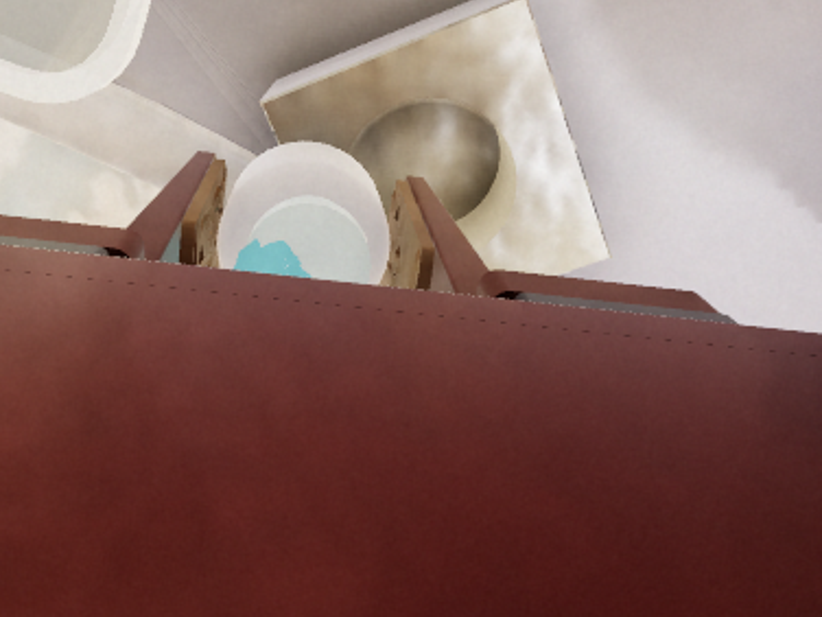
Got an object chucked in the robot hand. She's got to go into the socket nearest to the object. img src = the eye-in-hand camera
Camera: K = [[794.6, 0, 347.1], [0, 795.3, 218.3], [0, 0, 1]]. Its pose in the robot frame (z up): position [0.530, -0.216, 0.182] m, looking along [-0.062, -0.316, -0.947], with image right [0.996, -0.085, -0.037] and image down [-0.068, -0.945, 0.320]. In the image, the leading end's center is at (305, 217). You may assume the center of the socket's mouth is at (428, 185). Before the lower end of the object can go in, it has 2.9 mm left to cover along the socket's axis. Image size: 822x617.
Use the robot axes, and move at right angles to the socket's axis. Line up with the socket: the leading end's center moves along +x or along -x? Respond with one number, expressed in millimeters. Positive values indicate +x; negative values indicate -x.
25.3

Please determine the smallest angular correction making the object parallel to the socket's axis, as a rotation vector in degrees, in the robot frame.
[4, -5, 0]

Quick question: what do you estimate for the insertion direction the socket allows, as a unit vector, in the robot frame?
[0.00, 0.00, -1.00]

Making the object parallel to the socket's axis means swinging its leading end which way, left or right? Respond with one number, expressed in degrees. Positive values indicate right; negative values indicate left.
4.4

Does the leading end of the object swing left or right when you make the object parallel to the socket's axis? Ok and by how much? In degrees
right, 4.4 degrees

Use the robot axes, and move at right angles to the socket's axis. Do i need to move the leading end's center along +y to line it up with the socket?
yes

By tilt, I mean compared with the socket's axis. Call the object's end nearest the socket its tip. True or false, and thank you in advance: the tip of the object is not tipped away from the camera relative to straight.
False

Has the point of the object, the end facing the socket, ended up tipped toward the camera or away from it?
Away from it

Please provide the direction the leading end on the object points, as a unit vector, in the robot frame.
[-0.09, -0.07, -0.99]

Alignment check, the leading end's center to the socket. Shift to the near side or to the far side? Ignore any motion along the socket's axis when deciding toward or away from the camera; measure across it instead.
near side
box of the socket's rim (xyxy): [341, 98, 516, 266]
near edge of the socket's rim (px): (435, 98)
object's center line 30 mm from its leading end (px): (303, 261)
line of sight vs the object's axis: 14.0 degrees
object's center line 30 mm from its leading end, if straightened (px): (289, 275)
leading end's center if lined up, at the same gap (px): (429, 189)
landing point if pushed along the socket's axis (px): (306, 213)
